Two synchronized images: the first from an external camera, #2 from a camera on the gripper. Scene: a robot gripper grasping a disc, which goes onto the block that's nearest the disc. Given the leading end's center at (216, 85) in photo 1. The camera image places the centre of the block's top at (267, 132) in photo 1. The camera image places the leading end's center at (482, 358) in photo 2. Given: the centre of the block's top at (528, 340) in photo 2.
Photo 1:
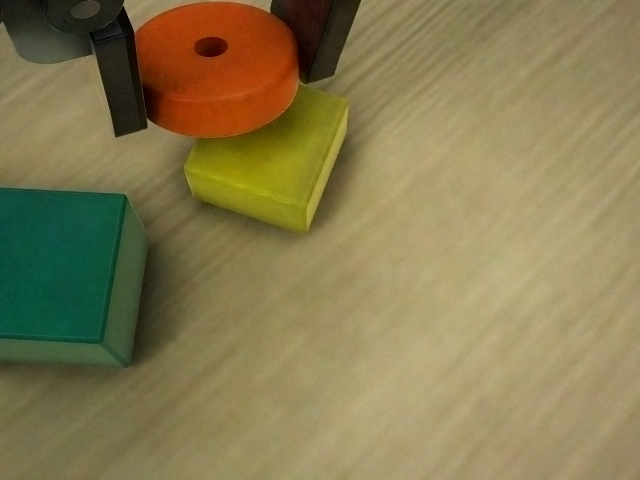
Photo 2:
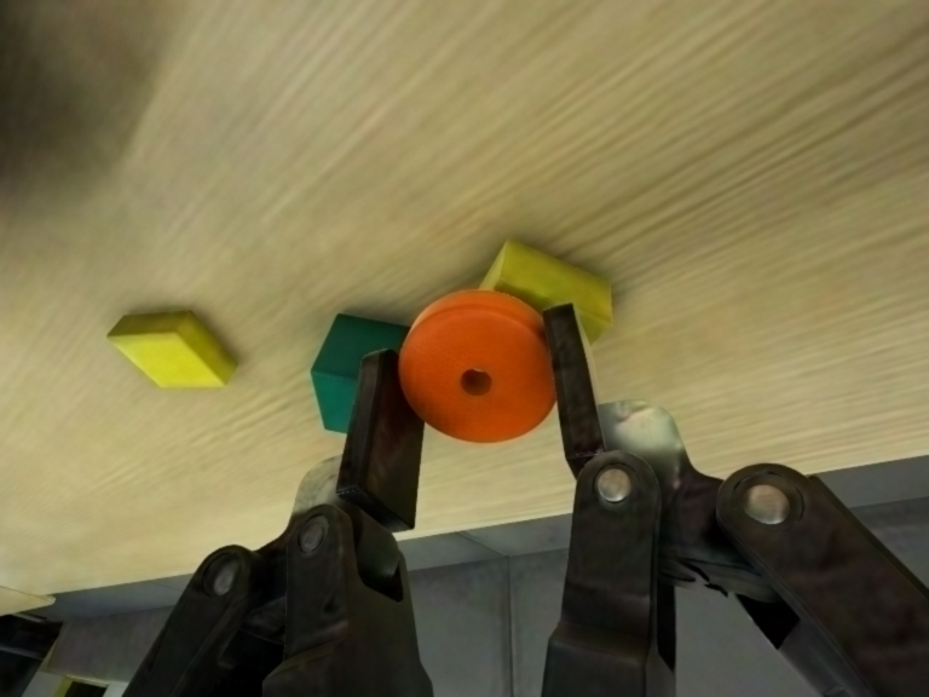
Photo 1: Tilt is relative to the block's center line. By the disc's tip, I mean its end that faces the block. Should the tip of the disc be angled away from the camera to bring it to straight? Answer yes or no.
yes

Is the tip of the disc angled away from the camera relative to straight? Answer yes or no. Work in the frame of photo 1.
no

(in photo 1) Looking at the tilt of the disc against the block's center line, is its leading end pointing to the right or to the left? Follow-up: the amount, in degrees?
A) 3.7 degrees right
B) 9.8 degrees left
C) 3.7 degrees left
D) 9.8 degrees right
C

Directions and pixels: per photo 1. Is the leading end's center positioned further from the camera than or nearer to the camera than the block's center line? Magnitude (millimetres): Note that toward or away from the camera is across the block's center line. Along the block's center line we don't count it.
Further, 6.8 mm

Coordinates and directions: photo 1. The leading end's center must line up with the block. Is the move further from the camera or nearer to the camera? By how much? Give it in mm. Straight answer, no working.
Nearer, 6.8 mm
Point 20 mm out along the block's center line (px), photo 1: (261, 84)
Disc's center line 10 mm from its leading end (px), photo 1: (211, 47)
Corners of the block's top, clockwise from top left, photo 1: (232, 61), (350, 97), (305, 209), (180, 168)
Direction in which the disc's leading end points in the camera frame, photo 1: [-0.01, 0.65, 0.76]
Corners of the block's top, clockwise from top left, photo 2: (500, 278), (614, 326), (551, 390), (454, 352)
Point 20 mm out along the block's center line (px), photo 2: (521, 402)
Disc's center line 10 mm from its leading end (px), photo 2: (477, 381)
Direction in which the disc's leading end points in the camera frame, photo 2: [0.14, -0.50, 0.86]
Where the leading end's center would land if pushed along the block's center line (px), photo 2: (489, 321)
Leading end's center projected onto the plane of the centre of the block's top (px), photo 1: (222, 114)
